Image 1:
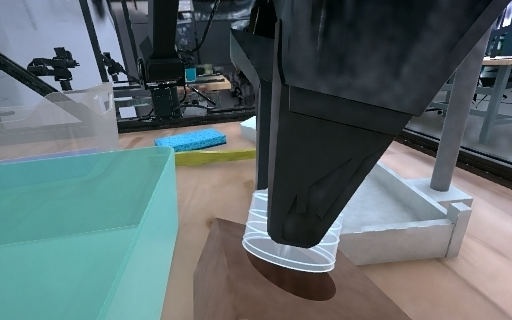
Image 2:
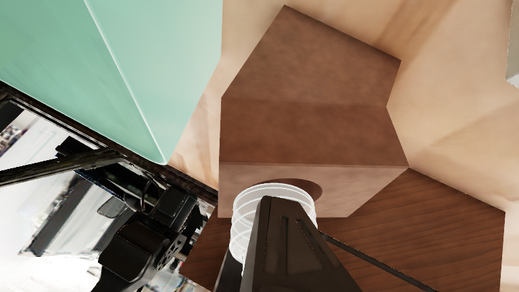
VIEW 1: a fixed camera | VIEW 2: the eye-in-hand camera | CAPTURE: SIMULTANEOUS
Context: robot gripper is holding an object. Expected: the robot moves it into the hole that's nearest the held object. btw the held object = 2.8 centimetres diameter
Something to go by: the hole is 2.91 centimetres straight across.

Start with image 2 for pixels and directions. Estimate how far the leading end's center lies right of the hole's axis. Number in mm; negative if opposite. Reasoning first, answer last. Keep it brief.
Leading end at (273, 207), hole at (281, 196)
Gap along the axis ≈ 3.9 mm
Pushed straight in, it lands at (272, 196)
Its miss has a component of 8.3 px left
Scale that way ≈ 2.82 px/mm
Offset = 8.3 / 2.82 = 2.9 mm
Answer: -2.9
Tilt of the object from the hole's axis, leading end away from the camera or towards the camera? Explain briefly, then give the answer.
If it were straight, the object would be seen about 70° from end-on
It's seen about 57° from end-on
Its tail end leans 70 - 57 = 13° towards the camera, so its leading end points away from the camera
Answer: Away
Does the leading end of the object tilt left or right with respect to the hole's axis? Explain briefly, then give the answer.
Leading end at (273, 207)
10 mm back along its center line: (274, 234)
If it were straight, that would be at (275, 236)
The difference has a component of 1.7 px left
At about 3.09 px/mm, that's 1.7 / 3.09 = 0.6 mm
Its tail end leans asin(0.6 / 10) = 3° that way, so its leading end points right
Answer: Right
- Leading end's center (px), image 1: (286, 252)
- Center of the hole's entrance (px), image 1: (290, 265)
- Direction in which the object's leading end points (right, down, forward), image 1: [-0.21, 0.98, -0.07]
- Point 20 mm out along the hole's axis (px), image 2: (286, 256)
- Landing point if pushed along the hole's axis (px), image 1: (282, 263)
